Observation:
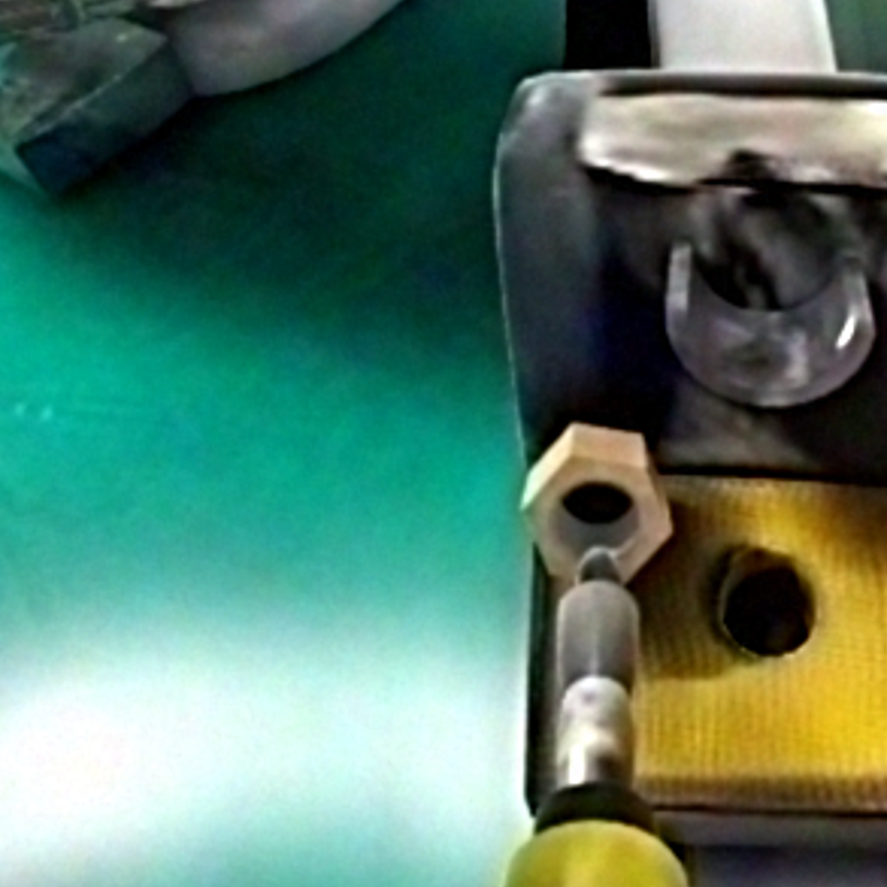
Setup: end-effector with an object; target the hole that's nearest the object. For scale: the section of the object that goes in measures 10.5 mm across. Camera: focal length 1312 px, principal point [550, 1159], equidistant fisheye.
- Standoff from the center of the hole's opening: 7.6 mm
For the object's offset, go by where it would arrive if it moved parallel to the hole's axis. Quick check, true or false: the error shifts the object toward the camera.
False
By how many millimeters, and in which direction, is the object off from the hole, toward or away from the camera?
2.6 mm away from the camera
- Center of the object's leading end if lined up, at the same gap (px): [596, 534]
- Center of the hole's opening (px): [597, 521]
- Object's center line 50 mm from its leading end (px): [596, 771]
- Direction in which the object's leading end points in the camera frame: [0.03, -0.84, 0.54]
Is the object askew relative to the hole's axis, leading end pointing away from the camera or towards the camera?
Towards
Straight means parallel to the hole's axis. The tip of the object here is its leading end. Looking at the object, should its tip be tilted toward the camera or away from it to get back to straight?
away
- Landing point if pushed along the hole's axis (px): [599, 537]
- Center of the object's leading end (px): [599, 551]
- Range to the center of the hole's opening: 20.1 cm
